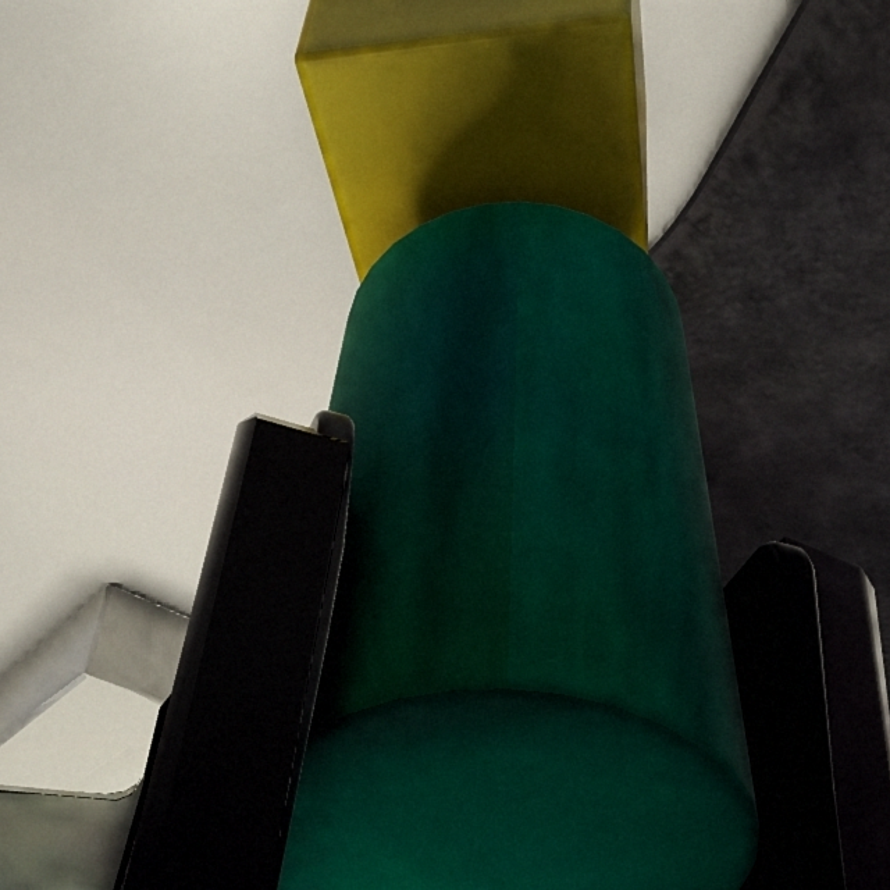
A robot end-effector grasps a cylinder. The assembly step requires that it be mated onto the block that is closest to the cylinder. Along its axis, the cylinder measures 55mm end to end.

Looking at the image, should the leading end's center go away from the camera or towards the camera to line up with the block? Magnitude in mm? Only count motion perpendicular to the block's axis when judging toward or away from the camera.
9 mm towards
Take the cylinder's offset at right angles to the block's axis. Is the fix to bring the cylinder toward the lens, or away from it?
Toward the lens, 9 mm.
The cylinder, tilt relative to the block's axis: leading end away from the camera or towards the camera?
Away
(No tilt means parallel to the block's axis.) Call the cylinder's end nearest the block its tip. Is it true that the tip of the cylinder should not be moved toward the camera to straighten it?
No
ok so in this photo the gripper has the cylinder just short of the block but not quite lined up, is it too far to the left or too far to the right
too far to the right
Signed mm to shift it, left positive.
4 mm
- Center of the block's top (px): [481, 171]
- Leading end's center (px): [513, 343]
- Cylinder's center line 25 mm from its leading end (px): [510, 528]
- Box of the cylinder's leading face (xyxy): [347, 198, 682, 467]
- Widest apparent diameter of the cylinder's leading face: 335 px
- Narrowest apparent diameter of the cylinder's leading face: 269 px
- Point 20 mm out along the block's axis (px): [473, 323]
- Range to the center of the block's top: 12.7 cm
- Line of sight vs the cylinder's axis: 35°
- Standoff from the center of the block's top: 14 mm
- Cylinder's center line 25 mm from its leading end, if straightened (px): [507, 567]
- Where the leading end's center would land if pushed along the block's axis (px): [516, 244]
